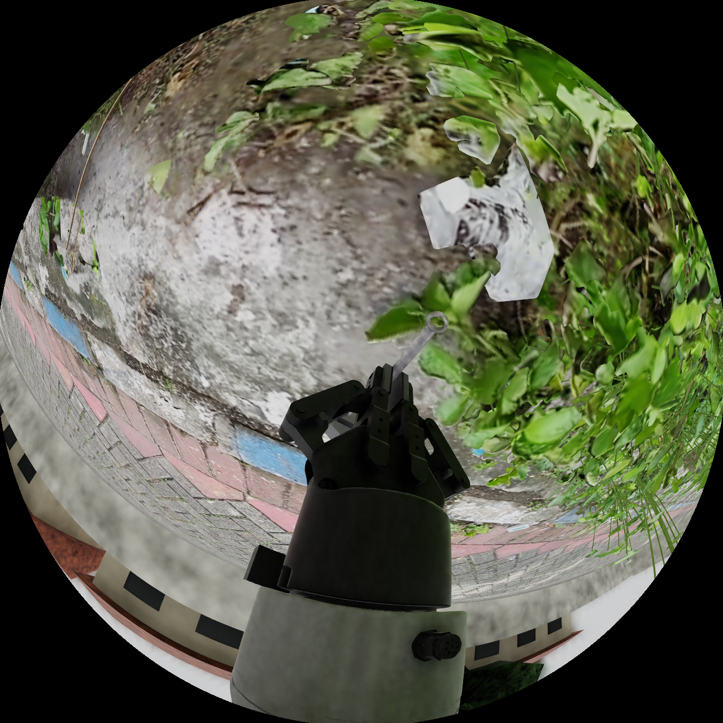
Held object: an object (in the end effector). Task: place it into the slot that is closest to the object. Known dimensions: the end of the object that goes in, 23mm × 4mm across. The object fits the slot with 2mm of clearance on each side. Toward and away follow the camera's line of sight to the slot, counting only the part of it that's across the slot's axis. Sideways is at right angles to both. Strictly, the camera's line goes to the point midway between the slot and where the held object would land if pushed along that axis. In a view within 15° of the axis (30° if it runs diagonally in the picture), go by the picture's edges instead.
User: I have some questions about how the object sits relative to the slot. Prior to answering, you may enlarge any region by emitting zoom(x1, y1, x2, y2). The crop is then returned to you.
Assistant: zoom(280, 360, 380, 460)
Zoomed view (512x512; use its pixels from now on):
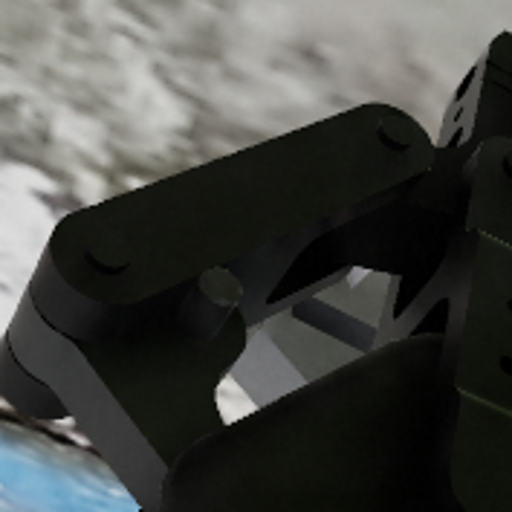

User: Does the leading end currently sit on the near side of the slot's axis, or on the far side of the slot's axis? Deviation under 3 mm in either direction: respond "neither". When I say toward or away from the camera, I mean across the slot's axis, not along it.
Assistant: neither

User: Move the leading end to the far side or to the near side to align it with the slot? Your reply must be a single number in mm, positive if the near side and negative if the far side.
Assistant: -2.2

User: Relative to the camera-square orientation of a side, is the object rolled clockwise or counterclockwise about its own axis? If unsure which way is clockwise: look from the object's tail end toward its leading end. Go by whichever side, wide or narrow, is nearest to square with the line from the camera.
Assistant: Counterclockwise

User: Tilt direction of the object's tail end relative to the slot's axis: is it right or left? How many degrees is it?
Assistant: 0°

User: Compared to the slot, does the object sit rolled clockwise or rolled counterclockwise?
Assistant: Clockwise

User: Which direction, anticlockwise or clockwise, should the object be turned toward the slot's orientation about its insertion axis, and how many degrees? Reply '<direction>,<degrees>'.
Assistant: anticlockwise,11

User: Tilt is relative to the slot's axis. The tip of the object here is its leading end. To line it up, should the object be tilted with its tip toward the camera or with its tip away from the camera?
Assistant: Tilt it 5° with its tip toward the camera.

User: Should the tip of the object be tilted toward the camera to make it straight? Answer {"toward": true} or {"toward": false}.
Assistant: {"toward": true}
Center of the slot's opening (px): (348, 329)
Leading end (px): (377, 298)
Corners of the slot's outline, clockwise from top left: (298, 289), (405, 342), (399, 369), (289, 316)
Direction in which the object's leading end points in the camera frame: [-0.45, 0.64, 0.63]
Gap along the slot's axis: 15.1 mm
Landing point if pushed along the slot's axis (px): (343, 335)
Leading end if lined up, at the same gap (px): (382, 293)
